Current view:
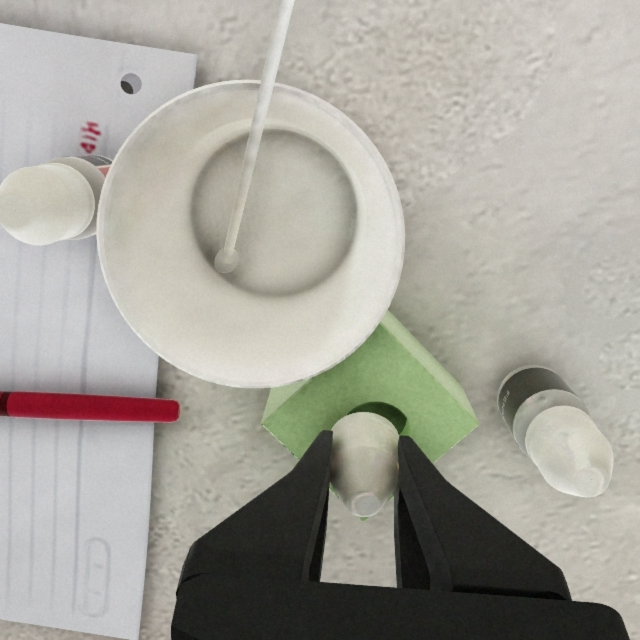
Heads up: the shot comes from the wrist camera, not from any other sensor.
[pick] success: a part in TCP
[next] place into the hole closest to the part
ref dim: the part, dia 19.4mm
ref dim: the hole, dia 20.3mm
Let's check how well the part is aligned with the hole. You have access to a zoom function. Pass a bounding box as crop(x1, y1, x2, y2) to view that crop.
crop(260, 360, 430, 530)
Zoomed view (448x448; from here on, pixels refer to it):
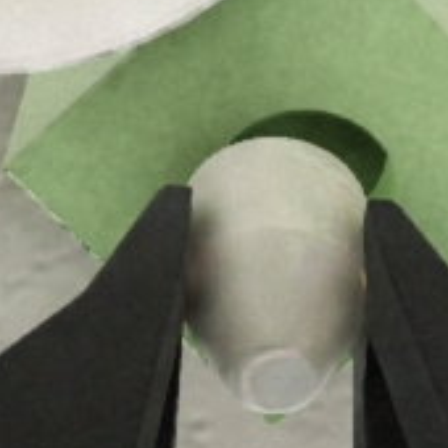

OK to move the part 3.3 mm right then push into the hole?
Not yet. Swing the part's tail end 2 degrees right and 13 degrees to the near side, pivoting on its leading end. Then make that move, and push it straight in.
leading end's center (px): (273, 211)
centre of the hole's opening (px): (304, 199)
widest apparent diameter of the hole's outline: 191 px
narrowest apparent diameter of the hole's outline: 177 px
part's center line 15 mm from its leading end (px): (274, 304)
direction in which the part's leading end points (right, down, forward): [0.05, -0.46, 0.89]
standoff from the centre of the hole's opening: 3.7 mm
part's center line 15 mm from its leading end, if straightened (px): (277, 273)
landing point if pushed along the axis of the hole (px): (273, 197)
